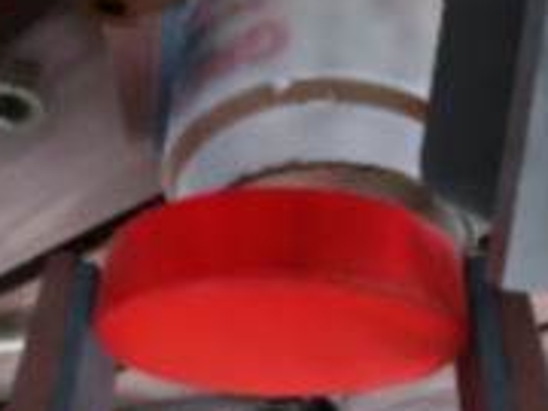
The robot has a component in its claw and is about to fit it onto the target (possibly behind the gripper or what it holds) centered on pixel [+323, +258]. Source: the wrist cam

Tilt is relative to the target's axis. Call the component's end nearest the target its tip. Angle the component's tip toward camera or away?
away
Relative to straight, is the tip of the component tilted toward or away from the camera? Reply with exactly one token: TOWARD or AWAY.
TOWARD
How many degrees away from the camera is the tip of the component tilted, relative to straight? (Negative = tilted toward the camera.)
-7°
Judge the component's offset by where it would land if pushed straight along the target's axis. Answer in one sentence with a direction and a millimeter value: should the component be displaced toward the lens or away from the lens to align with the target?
It should be displaced 4.7 mm away from the lens.
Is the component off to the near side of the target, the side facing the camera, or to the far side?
near
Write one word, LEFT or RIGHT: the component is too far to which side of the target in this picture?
LEFT
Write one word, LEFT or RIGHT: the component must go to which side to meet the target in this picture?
RIGHT
